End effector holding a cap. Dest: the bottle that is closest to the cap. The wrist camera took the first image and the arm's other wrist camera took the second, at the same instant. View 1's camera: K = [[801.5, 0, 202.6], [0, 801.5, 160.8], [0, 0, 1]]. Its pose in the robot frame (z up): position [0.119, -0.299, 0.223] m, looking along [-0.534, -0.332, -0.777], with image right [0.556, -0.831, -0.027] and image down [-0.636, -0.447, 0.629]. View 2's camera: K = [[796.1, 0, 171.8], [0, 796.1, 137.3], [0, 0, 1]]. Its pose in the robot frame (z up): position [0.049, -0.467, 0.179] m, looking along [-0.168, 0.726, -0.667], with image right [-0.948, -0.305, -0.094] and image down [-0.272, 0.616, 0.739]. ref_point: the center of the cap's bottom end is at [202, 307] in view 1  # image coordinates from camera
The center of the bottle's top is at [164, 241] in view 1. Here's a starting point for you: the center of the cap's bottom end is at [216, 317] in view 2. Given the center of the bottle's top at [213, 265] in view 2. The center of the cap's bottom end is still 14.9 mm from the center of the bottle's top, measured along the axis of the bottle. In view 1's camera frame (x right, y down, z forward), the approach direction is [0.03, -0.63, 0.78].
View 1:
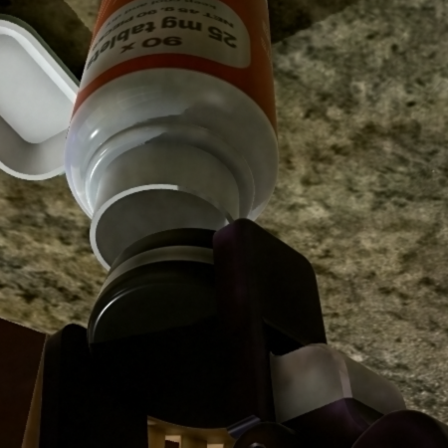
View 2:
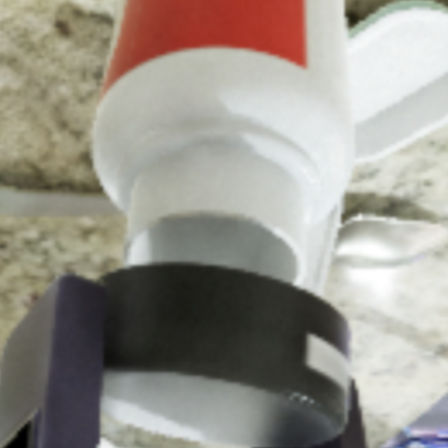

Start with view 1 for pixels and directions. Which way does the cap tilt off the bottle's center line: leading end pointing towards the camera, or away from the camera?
Away
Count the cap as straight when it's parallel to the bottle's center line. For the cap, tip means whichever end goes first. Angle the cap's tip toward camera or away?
toward
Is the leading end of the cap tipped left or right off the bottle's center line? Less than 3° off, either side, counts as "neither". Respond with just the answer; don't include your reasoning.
Right
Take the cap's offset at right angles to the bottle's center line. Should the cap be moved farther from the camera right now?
No
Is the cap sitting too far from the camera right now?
Yes
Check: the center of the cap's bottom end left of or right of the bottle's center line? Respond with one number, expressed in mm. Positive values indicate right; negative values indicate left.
8.6
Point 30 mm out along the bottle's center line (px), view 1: [154, 357]
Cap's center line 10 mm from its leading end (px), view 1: [193, 343]
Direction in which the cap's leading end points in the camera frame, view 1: [0.17, -0.53, 0.83]
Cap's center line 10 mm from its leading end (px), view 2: [207, 382]
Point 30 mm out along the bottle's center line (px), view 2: [201, 438]
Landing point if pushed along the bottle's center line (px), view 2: [221, 236]
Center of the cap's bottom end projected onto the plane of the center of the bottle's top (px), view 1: [204, 253]
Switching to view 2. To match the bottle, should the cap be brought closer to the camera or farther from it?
Farther
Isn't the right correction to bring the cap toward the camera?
No
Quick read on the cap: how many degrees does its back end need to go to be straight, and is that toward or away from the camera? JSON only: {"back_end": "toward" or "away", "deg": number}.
{"back_end": "toward", "deg": 9.6}
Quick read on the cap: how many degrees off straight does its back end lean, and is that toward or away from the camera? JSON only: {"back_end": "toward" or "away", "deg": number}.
{"back_end": "away", "deg": 9.6}
